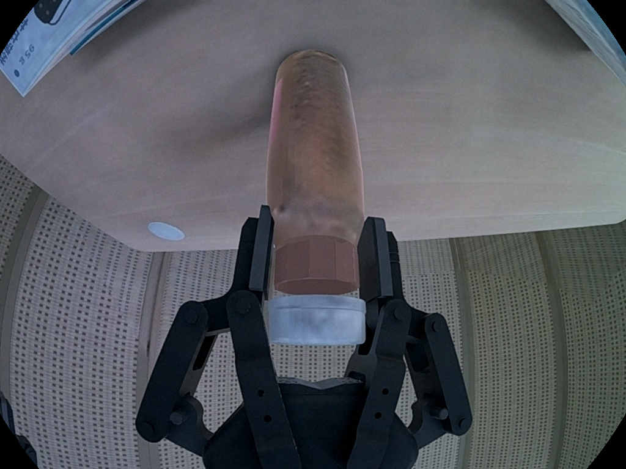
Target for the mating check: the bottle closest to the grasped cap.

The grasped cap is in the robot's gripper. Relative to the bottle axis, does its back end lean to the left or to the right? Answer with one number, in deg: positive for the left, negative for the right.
0
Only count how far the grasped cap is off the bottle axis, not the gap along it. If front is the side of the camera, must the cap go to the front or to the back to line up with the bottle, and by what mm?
To the front, 5.7 mm.
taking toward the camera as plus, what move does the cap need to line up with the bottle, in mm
+5.7 mm
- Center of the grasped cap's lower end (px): x=316, y=304
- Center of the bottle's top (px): x=316, y=289
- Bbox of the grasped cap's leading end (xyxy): [268, 294, 365, 310]
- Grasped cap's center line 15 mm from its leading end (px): x=316, y=339
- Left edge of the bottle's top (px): x=273, y=288
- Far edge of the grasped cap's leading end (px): x=316, y=310
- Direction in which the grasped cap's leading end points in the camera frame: [0.01, -0.90, 0.43]
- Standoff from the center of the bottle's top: 5.2 mm
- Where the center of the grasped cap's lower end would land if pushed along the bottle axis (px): x=316, y=292
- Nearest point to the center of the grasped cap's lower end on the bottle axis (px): x=316, y=301
